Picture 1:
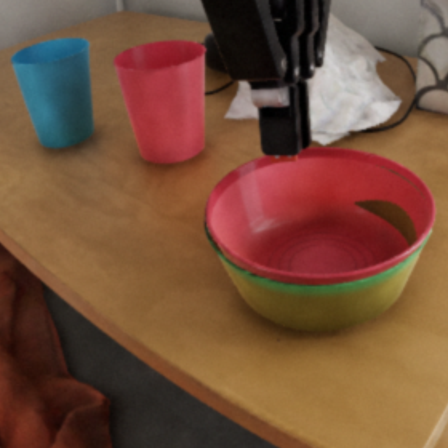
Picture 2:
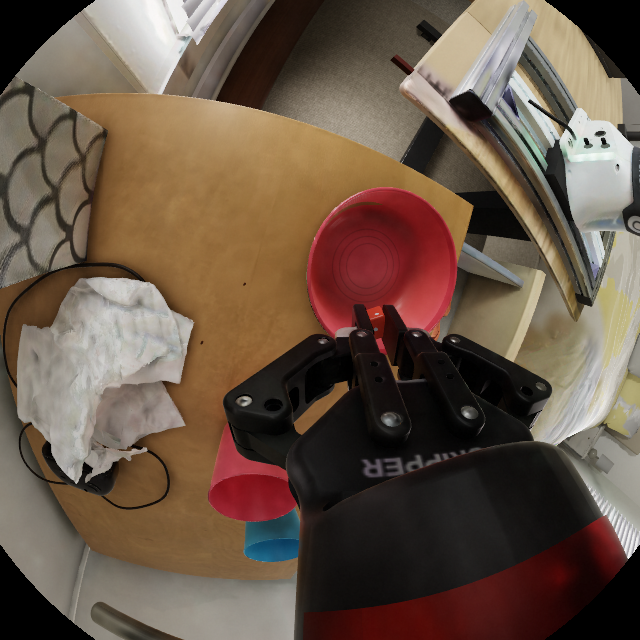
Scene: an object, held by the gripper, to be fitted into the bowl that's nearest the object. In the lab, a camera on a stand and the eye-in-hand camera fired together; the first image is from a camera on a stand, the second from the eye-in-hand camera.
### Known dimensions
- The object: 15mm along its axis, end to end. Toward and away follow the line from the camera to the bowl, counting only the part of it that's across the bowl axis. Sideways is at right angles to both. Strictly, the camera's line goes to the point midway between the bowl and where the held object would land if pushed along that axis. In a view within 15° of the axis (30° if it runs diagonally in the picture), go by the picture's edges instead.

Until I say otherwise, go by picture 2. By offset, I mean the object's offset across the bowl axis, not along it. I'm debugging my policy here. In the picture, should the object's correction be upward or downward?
Upward
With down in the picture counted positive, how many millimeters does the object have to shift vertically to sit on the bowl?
-32.5 mm
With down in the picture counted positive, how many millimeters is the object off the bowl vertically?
32.5 mm
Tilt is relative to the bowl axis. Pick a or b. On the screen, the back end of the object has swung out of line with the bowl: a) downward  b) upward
a
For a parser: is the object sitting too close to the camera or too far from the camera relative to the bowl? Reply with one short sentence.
It is too close to the camera.
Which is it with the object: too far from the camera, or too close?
Too close to the camera, 4.8 mm.
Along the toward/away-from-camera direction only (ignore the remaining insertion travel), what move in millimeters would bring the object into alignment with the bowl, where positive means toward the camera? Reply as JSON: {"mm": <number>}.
{"mm": -4.8}
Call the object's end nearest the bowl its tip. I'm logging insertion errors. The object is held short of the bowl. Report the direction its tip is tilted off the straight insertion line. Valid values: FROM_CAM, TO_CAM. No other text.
FROM_CAM
